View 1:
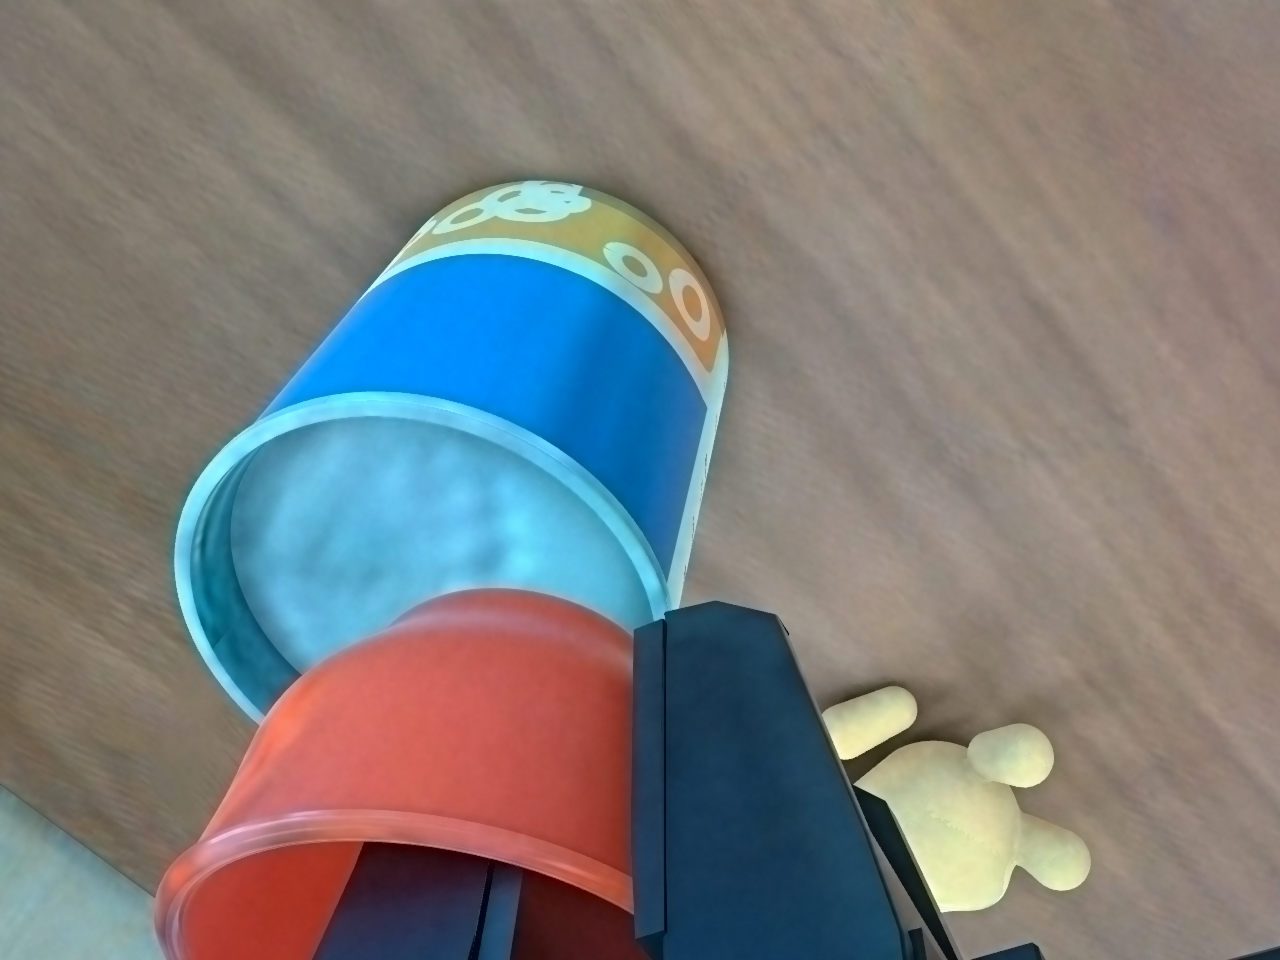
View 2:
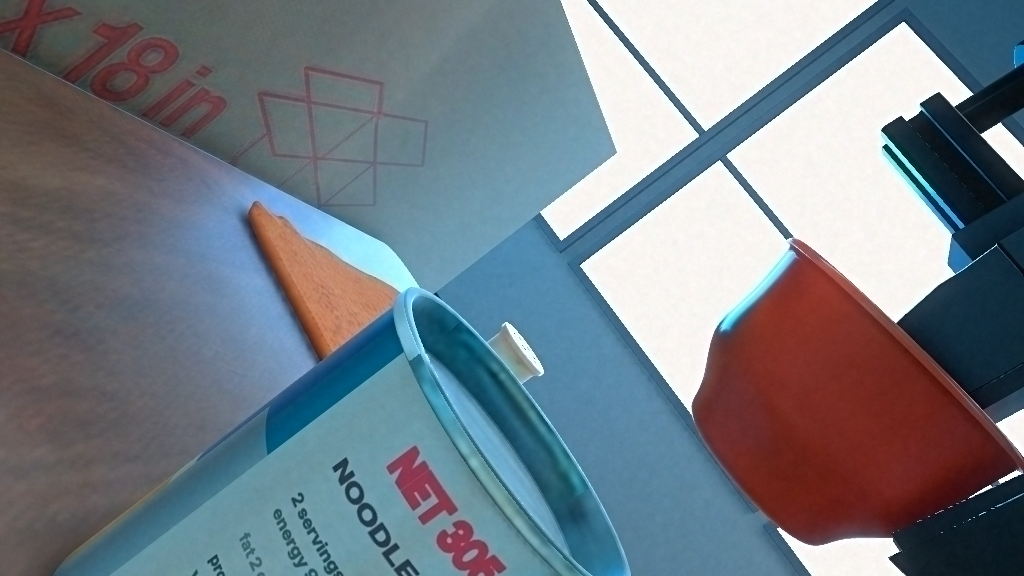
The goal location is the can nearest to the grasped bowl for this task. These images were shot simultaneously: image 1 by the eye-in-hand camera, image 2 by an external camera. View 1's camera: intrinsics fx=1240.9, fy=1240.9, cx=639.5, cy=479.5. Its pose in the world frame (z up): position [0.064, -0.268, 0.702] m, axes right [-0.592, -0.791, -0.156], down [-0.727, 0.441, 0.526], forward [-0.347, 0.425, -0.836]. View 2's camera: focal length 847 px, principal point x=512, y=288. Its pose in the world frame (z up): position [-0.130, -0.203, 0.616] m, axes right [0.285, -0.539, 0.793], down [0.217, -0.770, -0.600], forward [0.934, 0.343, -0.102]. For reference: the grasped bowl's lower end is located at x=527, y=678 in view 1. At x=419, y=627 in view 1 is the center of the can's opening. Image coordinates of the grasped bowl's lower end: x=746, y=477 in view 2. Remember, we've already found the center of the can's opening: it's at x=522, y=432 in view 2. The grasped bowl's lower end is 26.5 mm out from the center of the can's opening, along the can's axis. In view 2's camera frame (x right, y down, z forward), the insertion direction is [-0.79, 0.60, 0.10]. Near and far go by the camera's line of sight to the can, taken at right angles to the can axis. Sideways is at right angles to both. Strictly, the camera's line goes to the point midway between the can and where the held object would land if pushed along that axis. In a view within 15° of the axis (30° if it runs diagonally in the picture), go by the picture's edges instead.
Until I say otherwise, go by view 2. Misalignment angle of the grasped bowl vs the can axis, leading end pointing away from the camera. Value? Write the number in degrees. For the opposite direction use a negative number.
8
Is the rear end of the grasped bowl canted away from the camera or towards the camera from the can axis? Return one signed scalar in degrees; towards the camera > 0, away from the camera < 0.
8
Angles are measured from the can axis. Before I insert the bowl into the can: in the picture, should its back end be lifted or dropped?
Dropped
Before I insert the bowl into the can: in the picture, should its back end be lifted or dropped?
Dropped
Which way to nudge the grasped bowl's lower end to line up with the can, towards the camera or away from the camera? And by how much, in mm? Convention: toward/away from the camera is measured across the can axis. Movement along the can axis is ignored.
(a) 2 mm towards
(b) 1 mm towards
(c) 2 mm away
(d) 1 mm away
c
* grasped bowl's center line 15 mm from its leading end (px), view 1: x=494, y=811
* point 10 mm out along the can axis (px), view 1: x=393, y=680
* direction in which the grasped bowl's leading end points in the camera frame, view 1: [0.13, -0.66, 0.74]
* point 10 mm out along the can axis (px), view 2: x=567, y=398
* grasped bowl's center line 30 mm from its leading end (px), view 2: x=893, y=353
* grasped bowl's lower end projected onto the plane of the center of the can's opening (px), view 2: x=614, y=570
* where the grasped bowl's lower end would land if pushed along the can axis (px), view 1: x=580, y=526
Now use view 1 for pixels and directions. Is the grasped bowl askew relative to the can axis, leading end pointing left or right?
left
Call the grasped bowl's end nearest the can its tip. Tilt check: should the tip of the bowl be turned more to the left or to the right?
right
